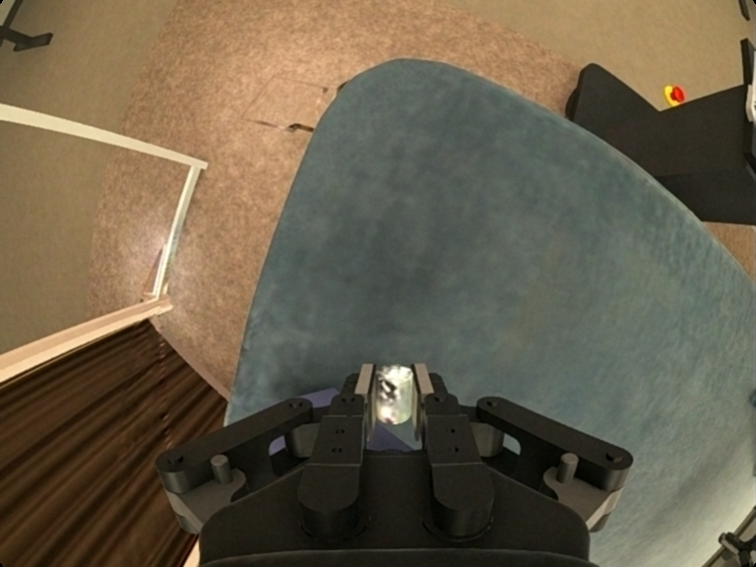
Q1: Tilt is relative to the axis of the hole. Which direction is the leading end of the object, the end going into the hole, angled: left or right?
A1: right
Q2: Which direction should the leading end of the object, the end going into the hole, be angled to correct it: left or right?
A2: left
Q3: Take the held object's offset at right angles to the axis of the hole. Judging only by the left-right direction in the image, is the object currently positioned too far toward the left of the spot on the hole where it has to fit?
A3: Yes
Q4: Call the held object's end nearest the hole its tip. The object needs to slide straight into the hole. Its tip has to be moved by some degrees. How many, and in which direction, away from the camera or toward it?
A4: 5 degrees, toward the camera.
